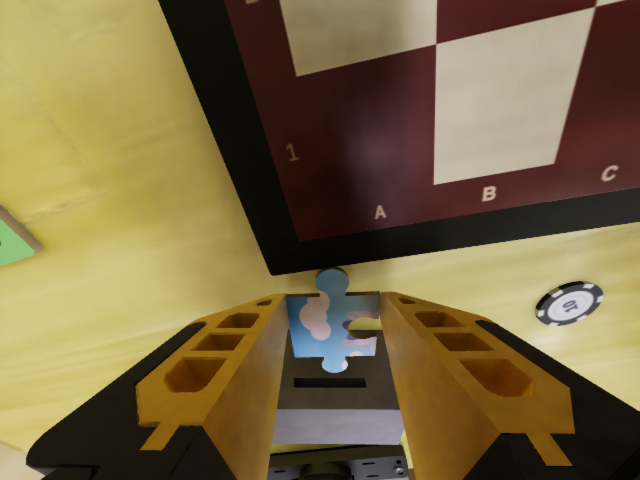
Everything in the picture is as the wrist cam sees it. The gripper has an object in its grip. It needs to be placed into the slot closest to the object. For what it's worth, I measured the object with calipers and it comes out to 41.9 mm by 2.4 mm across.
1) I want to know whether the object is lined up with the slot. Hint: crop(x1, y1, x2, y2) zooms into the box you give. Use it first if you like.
crop(210, 190, 430, 410)
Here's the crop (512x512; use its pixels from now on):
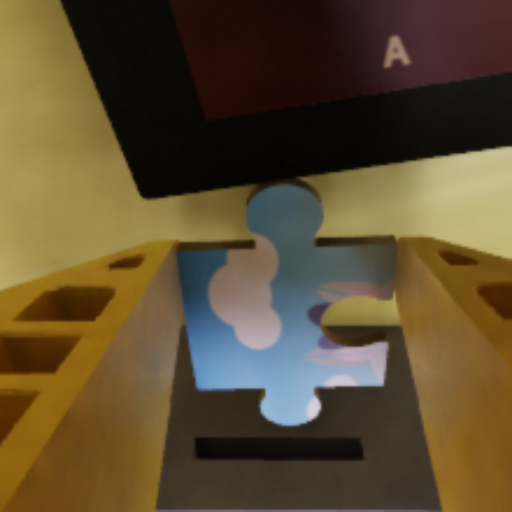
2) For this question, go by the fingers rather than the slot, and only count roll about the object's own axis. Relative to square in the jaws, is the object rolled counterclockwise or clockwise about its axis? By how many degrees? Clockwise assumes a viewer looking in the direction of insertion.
1° counterclockwise
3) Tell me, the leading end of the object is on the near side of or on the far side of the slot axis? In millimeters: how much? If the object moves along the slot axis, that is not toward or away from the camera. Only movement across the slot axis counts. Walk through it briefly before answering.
Leading end at (290, 420), slot at (277, 448)
Gap along the axis ≈ 19.0 mm
Pushed straight in, it lands at (289, 464)
Its miss has a component of 15.3 px to the near side
Scale that way ≈ 4.09 px/mm
Offset = 15.3 / 4.09 = 3.7 mm
Answer: 3.7 mm to the near side
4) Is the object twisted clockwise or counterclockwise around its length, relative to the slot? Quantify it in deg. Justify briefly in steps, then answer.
Across its leading end, its midline runs from (272, 420) to (308, 419)
Matched to the slot, that would run from (272, 420) to (308, 419)
So it's rolled about 0°
Answer: 0°
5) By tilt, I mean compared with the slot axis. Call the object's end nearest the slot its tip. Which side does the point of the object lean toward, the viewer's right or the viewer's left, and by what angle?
The viewer's right, 2°
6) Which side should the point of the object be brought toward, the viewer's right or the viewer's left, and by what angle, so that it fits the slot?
The viewer's left, 2°
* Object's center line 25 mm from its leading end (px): (288, 351)
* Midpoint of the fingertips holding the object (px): (285, 258)
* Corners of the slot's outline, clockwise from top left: (194, 437), (360, 438), (364, 460), (191, 459)
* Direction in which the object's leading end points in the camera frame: [0.05, 0.88, 0.46]
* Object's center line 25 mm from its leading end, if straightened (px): (292, 350)
